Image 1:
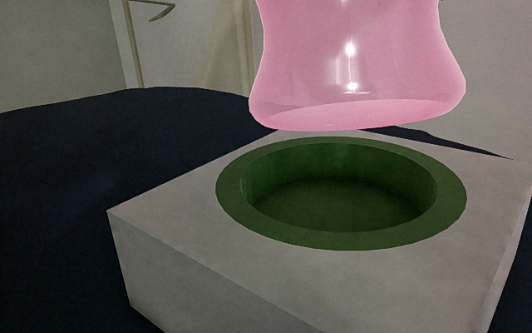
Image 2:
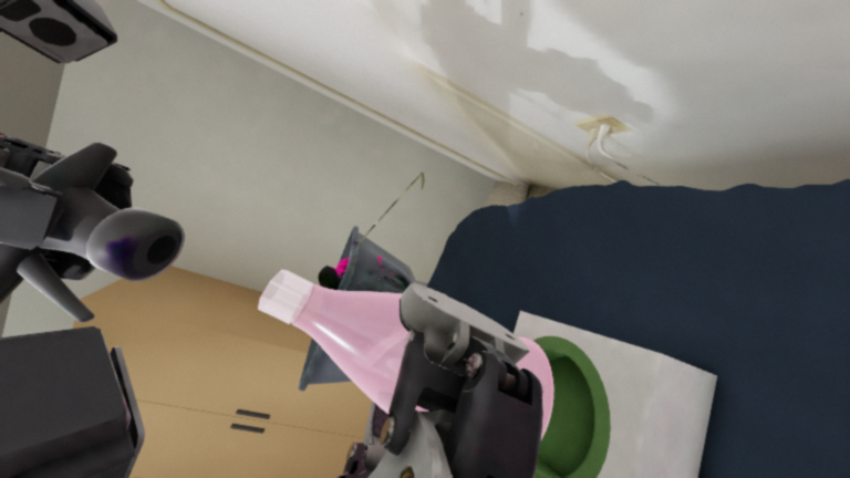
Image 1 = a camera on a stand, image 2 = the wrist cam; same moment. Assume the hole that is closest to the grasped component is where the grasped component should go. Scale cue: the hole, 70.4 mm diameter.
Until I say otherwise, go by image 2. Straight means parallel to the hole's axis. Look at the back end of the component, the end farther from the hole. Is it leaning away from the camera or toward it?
Away

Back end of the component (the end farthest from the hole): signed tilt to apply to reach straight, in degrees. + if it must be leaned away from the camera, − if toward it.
-7°

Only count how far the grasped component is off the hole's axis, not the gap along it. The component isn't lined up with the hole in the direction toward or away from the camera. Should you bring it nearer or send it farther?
Farther

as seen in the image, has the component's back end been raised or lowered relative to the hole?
it's been raised.

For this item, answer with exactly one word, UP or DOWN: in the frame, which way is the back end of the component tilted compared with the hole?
UP
